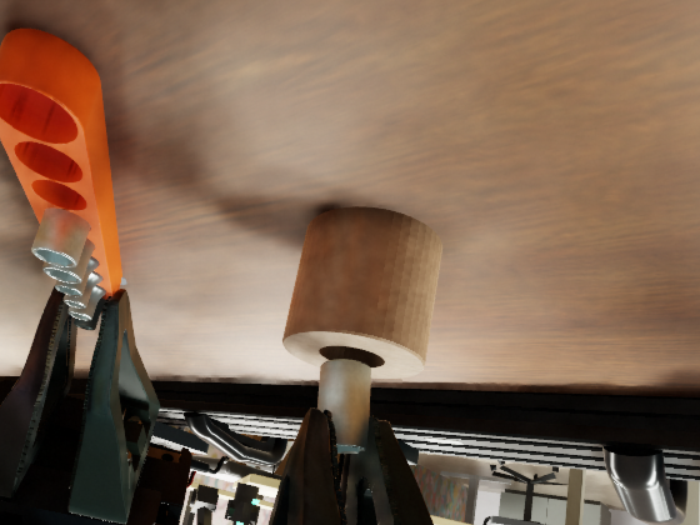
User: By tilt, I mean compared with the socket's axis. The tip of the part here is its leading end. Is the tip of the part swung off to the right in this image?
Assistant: No.
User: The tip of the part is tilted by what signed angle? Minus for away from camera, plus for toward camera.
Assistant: -2°
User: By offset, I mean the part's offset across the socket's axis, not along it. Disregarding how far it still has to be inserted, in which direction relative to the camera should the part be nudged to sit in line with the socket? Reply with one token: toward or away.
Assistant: toward
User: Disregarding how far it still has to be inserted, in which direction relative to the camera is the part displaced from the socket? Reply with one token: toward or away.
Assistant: away
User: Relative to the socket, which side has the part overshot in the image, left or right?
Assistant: Left
